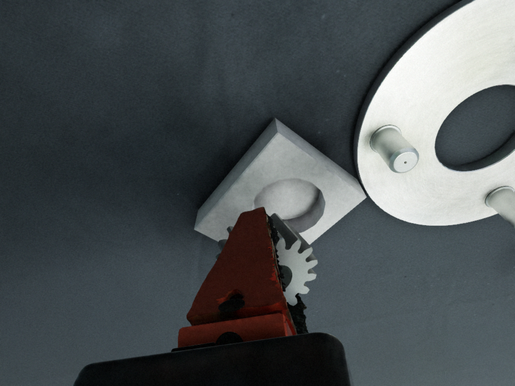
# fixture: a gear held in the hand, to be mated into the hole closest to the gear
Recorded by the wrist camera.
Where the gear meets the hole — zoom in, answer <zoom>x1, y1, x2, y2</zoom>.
<zoom>100, 100, 370, 370</zoom>
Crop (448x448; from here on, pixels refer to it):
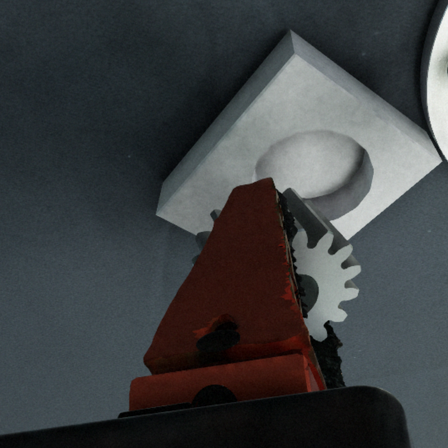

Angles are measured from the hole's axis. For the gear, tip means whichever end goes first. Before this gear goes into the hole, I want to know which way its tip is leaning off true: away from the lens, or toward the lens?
Away from the lens

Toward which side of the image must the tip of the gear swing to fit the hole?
Right

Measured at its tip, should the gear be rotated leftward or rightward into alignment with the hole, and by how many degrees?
Rightward, 20°

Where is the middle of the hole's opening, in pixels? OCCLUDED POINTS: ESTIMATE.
(312, 180)

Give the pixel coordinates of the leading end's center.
(258, 246)

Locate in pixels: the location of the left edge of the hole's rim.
(252, 186)

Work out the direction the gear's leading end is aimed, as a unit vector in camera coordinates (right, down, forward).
[-0.35, -0.39, 0.85]

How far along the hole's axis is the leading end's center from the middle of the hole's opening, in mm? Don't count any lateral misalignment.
30 mm

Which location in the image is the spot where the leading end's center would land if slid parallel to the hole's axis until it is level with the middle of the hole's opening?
(257, 184)
